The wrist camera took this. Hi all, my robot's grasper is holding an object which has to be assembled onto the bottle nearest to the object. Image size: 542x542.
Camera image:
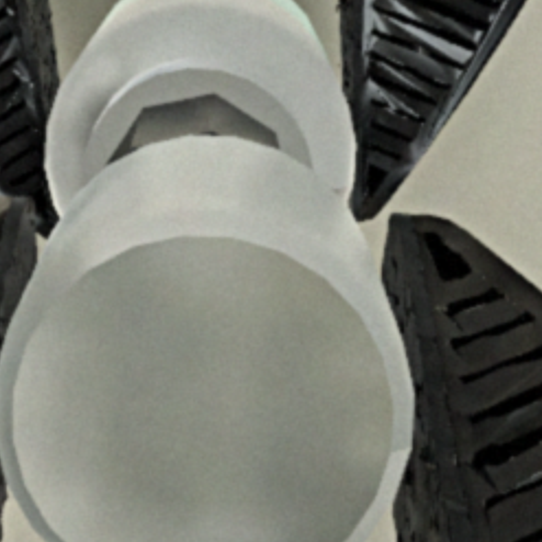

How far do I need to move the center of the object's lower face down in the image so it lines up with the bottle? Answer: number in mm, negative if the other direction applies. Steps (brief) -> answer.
Leading end at [207, 301], bottle at [191, 235]
Gap along the axis ≈ 32.5 mm
Pushed straight on, it lands at [211, 208]
Its miss has a component of 27.5 px up in the image
Scale that way ≈ 9.74 px/mm
Offset = 27.5 / 9.74 = 2.8 mm
=> 2.8
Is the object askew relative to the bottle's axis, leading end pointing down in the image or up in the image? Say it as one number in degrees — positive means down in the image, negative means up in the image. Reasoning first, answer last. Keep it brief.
Leading end at [207, 301]
20 mm back along its center line: [203, 387]
If it were straight, that would be at [203, 387]
The difference has a component of 0.7 px up in the image
At about 14.34 px/mm, that's 0.7 / 14.34 = 0.0 mm
Its back end leans asin(0.0 / 20) = 0° that way
=> 0
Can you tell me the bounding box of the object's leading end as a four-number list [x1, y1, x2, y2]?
[38, 135, 377, 463]
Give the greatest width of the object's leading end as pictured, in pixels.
341
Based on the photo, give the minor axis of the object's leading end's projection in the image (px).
328
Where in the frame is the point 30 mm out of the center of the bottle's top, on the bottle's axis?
[183, 326]
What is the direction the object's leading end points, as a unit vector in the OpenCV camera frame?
[0.03, -0.14, 0.99]
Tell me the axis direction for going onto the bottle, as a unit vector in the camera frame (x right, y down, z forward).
[0.03, -0.15, 0.99]
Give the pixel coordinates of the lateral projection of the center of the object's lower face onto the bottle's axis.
[182, 336]
